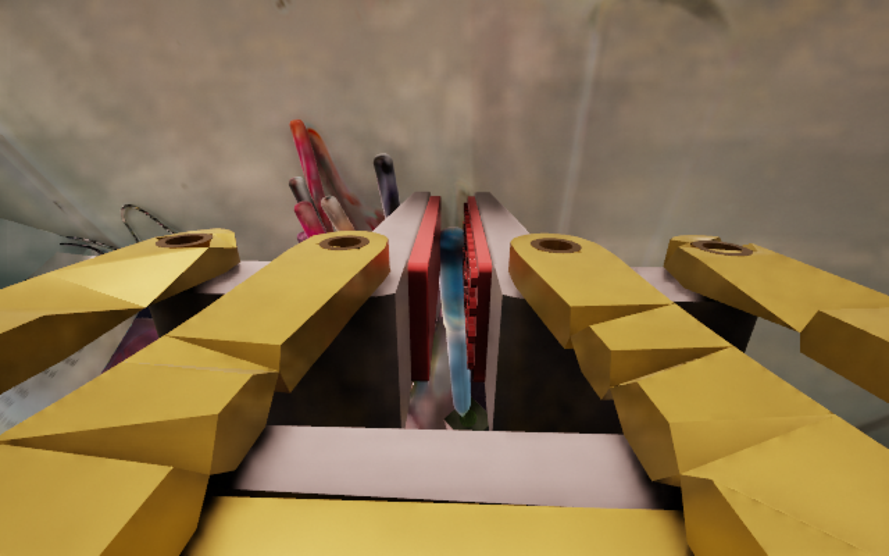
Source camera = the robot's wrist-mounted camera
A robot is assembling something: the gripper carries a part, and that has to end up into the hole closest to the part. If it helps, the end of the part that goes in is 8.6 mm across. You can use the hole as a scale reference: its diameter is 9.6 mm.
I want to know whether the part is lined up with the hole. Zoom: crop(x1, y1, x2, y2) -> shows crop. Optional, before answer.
crop(390, 330, 530, 470)
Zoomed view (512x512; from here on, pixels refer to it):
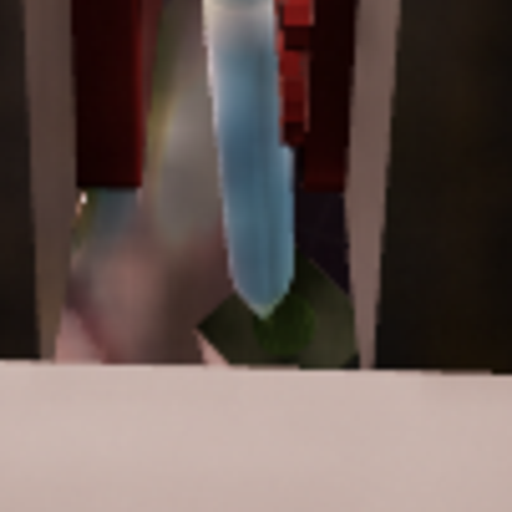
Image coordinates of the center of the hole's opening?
(283, 323)
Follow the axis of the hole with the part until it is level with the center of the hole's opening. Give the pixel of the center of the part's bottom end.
(266, 326)
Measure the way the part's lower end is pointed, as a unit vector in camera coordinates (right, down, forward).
[0.06, 0.66, 0.75]
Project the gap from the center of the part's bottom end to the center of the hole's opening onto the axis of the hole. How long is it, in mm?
5 mm
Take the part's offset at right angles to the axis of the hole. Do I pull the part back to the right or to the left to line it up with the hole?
right
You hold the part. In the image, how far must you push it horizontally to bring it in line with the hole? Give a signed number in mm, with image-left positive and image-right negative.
-3 mm
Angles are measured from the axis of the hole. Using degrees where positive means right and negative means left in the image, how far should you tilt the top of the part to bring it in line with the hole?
-4°
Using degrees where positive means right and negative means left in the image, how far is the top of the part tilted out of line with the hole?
4°
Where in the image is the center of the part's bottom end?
(263, 313)
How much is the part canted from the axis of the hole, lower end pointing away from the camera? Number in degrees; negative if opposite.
+1
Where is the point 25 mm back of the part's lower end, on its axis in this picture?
(259, 240)
